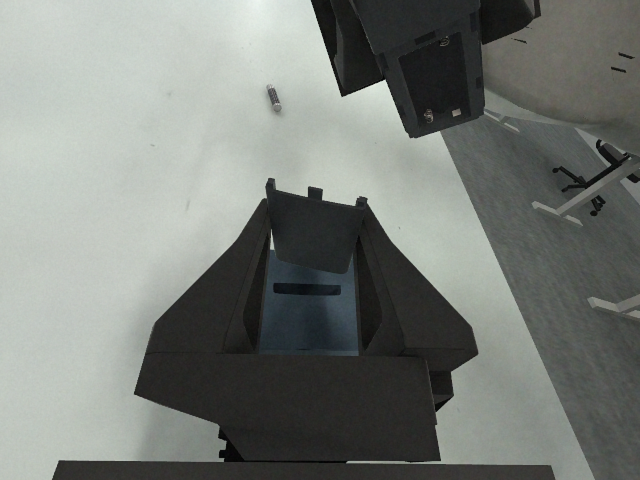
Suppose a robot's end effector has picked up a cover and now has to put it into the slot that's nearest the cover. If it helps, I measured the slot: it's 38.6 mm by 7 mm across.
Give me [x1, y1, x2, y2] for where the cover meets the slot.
[220, 170, 410, 360]
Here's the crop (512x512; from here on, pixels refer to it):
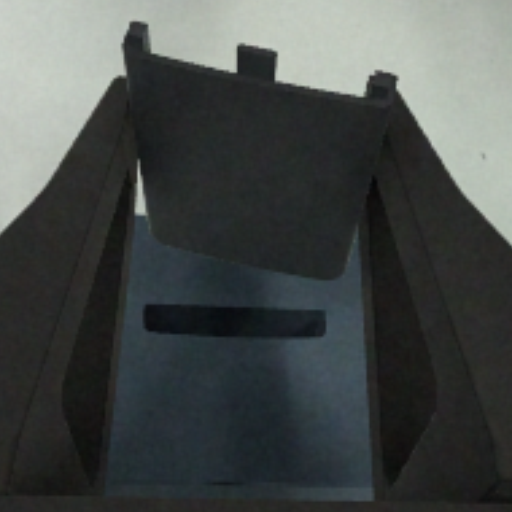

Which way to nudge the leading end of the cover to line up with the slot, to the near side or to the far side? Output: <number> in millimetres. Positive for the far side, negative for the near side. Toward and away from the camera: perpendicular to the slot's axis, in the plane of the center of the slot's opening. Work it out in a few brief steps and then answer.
Leading end at (247, 253), slot at (235, 322)
Gap along the axis ≈ 23.4 mm
Pushed straight in, it lands at (235, 304)
Its miss has a component of 17.1 px to the far side
Scale that way ≈ 4.35 px/mm
Offset = 17.1 / 4.35 = 3.9 mm
Answer: -3.9

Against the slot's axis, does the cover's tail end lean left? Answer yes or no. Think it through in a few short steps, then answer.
Leading end at (247, 253)
50 mm back along its center line: (256, 98)
If it were straight, that would be at (284, 94)
The difference has a component of 26.3 px left
At about 6.95 px/mm, that's 26.3 / 6.95 = 3.8 mm
Its tail end leans asin(3.8 / 50) = 4° that way, so its leading end points right
Answer: Yes

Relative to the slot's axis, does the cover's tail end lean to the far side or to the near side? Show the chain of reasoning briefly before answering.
If it were straight, the cover would be seen about 28° from end-on
It's seen about 26° from end-on
Its tail end leans 28 - 26 = 2° to the near side, so its leading end points to the far side
Answer: Near side

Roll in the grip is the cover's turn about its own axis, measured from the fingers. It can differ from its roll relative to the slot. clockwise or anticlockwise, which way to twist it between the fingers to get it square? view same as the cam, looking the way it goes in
anticlockwise

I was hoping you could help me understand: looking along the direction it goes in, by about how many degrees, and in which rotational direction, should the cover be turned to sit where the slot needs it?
13° counterclockwise
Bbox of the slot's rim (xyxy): [143, 303, 325, 338]
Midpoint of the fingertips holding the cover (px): (250, 99)
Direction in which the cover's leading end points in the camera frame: [-0.05, 0.51, 0.86]
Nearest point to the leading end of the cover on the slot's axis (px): (247, 272)
